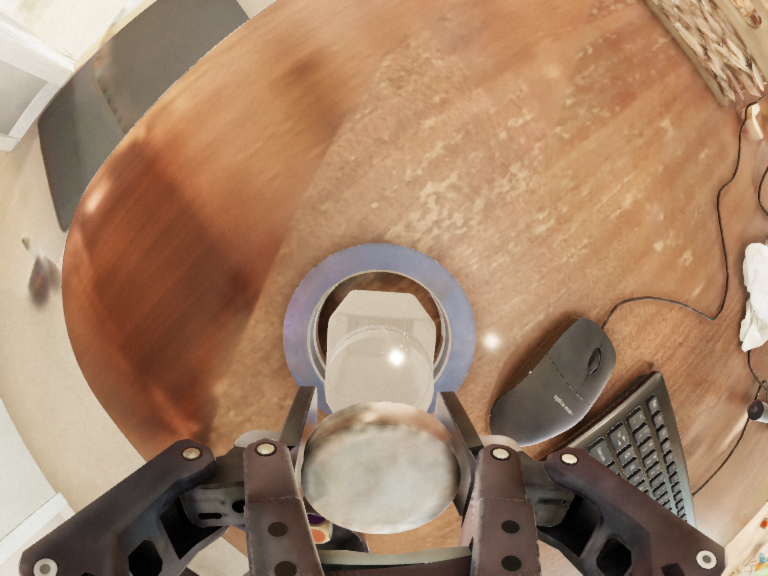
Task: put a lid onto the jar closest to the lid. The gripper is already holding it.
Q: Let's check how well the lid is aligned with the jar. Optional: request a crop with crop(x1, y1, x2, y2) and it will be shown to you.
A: crop(240, 240, 520, 520)
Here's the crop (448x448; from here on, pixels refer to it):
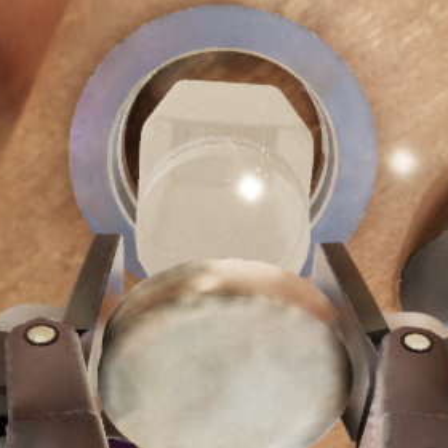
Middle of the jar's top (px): (222, 240)
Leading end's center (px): (224, 358)
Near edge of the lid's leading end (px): (225, 256)
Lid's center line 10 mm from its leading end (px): (224, 394)
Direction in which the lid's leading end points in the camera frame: [-0.02, -0.20, 0.98]
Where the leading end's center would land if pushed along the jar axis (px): (224, 309)
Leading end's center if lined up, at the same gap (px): (221, 281)

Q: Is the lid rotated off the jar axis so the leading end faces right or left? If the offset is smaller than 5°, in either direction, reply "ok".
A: ok

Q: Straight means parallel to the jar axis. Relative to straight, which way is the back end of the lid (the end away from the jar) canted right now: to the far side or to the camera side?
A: Far side

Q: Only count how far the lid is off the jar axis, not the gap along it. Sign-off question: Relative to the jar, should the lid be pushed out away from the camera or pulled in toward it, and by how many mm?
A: In toward the camera, 16.6 mm

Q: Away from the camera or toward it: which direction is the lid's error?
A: Away from the camera.
